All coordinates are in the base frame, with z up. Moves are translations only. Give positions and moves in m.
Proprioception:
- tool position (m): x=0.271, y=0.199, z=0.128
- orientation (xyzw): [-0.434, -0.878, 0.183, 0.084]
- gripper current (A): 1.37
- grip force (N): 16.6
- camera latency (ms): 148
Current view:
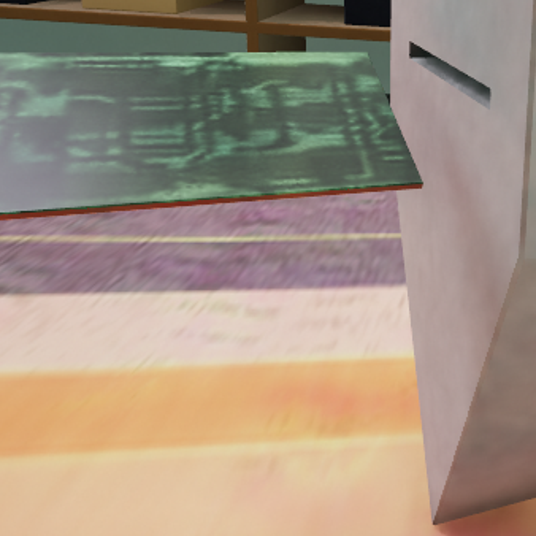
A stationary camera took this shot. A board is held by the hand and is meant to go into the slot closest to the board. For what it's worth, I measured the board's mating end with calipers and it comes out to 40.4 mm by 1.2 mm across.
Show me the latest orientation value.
[-0.434, -0.878, 0.183, 0.084]
